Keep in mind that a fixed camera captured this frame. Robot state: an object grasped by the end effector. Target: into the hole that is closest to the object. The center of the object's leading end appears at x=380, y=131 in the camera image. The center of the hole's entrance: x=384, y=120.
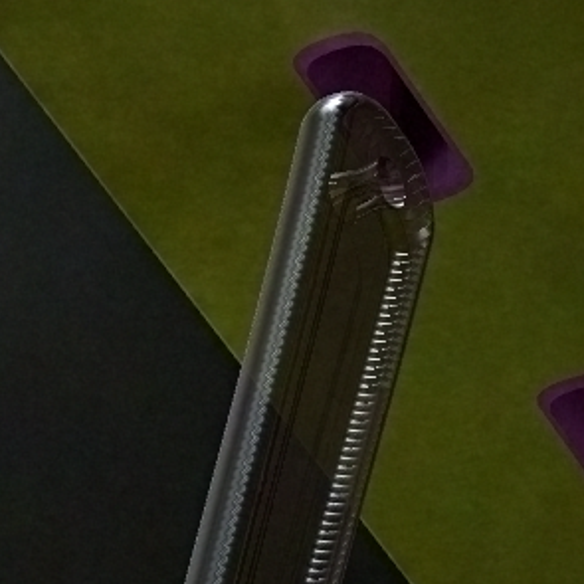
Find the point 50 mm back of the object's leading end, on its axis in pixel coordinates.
x=304, y=419

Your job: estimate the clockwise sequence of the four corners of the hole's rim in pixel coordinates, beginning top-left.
x=297, y=62, x=372, y=37, x=470, y=176, x=396, y=200

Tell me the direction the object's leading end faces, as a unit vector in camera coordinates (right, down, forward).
[0.20, -0.66, 0.72]

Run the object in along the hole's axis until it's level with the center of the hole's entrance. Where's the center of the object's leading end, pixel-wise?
x=380, y=118

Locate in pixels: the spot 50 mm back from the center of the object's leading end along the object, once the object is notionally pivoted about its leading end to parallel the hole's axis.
x=368, y=457

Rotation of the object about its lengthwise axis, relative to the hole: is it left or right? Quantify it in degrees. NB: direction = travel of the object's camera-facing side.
Left, 4 degrees

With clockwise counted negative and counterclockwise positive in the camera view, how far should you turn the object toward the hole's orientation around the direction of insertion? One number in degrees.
-4°

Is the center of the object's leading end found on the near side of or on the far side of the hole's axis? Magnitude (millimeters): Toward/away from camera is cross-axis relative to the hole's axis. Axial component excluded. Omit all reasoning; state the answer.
0 mm

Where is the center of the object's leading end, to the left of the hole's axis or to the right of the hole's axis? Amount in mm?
0 mm

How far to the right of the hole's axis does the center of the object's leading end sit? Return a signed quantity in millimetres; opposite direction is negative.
0

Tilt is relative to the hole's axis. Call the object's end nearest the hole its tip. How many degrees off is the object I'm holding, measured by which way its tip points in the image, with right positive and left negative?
8°

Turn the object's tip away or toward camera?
toward

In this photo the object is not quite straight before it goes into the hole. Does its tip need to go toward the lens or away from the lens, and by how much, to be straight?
Toward the lens, 6°
